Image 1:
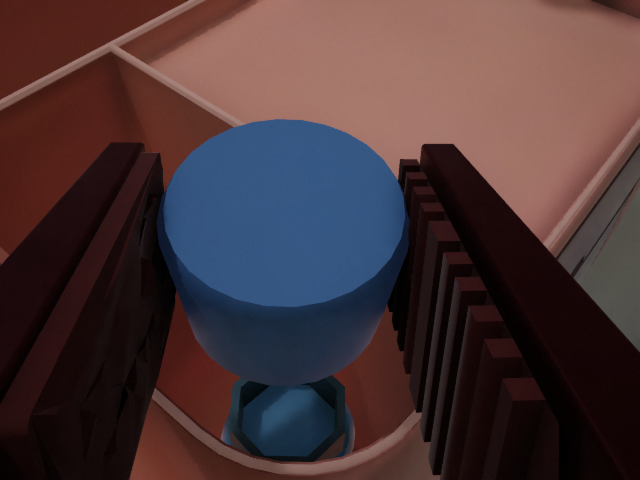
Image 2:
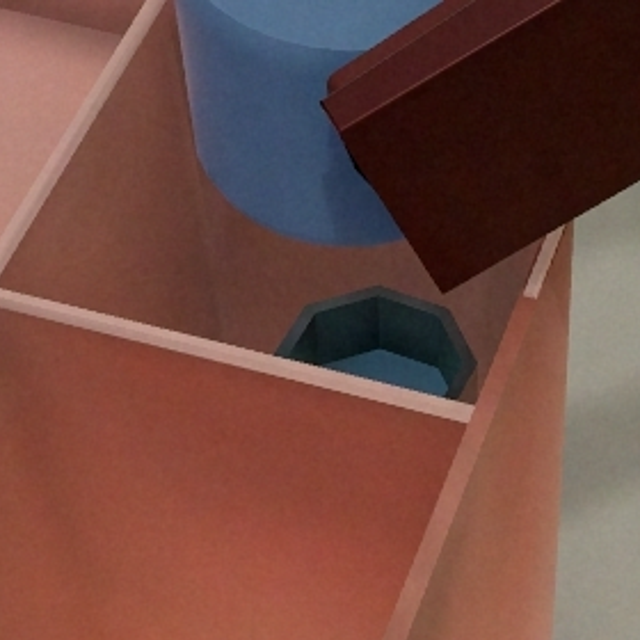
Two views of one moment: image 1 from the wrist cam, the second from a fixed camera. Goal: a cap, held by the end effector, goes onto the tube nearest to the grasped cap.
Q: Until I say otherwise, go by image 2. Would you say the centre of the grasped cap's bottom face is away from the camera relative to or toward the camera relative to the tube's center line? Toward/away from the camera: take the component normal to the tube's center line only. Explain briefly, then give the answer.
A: Image 2: leading end at (344, 151), tube at (374, 360)
Image 1: leading end at (285, 301), tube at (288, 407)
Let g be the gap along the axis, d the offset away from image 2's camera, and s the offset to the right in image 2
s ≈ -1.7 mm
In image 2 it looks 18.3 mm out along the axis: 0.66 g + 0.76 d = 18.3
In image 1 it looks -0.1 mm across the axis (right is positive): 0.93 d - 0.36 s = -0.1
Solving: g = 28.6 mm, d = -0.8 mm
So: toward
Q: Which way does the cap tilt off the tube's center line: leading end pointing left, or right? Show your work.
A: Leading end at (344, 151)
10 mm back along its center line: (345, 58)
If it were straight, that would be at (338, 61)
The difference has a component of 7.0 px right
At about 11.95 px/mm, that's 7.0 / 11.95 = 0.6 mm
Its rear end leans asin(0.6 / 10) = 3° that way, so its leading end points left
So: left
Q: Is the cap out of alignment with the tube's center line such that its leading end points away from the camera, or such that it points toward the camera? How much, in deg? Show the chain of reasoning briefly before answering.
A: Leading end at (344, 151)
10 mm back along its center line: (345, 58)
If it were straight, that would be at (338, 61)
The difference has a component of 3.0 px away from the camera
At about 8.12 px/mm, that's 3.0 / 8.12 = 0.4 mm
Its rear end leans asin(0.4 / 10) = 2° that way, so its leading end points toward the camera
So: toward, 2 degrees
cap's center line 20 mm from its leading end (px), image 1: (285, 208)
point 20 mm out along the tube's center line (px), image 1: (286, 346)
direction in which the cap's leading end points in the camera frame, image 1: [-0.05, 0.59, 0.81]
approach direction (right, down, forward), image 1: [-0.03, 0.64, 0.77]
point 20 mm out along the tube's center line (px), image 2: (366, 217)
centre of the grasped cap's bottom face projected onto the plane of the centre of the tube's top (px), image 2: (358, 366)
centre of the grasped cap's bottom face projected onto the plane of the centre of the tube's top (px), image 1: (287, 397)
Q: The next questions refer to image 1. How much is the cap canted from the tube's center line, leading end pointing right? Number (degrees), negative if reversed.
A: -1
